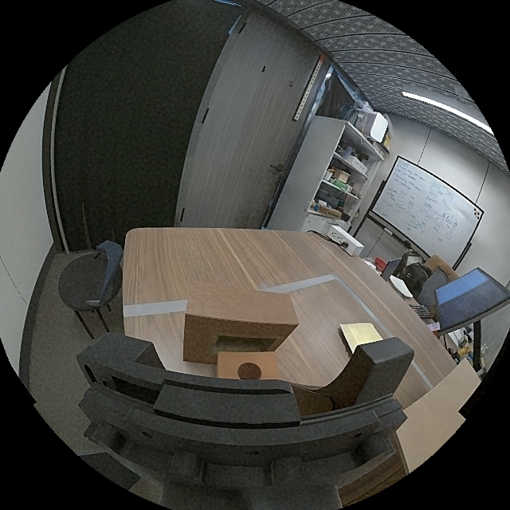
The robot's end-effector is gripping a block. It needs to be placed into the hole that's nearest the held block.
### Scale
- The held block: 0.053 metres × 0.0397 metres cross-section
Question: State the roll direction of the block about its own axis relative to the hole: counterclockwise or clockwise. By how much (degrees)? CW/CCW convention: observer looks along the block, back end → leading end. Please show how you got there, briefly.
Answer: Across its leading end, its midline runs from (217,360) to (269,360)
Matched to the hole, that would run from (217,359) to (268,362)
So it's rolled about 7° counterclockwise
Answer: 7 deg counterclockwise
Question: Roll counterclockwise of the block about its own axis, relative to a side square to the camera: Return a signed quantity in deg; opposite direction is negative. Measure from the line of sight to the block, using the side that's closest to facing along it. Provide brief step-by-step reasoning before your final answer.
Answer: Across its leading end, its midline runs from (217,360) to (269,360)
Square to the camera, that would run from (217,362) to (270,358)
So it's rolled about 10° clockwise
Answer: -10
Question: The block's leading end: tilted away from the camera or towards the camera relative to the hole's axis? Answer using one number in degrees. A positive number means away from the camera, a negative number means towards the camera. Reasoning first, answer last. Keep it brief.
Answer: If it were straight, the block would be seen about 69° from end-on
It's seen about 63° from end-on
Its back end leans 69 - 63 = 6° towards the camera, so its leading end points away from the camera
Answer: 6
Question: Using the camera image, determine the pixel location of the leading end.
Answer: (244,361)
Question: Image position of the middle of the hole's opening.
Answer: (242,347)
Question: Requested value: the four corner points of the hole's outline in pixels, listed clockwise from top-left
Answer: (218,335), (276,338), (261,355), (212,353)
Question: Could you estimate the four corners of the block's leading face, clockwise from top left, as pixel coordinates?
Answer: (217,351), (274,351), (265,368), (216,368)
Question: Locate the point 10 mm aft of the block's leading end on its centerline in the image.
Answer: (245,370)
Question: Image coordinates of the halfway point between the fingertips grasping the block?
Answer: (249,385)
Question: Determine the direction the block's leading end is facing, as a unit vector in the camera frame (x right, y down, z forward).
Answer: [-0.12, -0.50, 0.86]
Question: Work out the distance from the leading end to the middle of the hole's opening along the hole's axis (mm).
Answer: 10.9
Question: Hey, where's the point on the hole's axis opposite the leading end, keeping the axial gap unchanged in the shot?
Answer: (243,357)
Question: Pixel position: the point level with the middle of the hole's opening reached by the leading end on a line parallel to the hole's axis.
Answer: (243,351)
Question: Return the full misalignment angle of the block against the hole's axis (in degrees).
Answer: 6
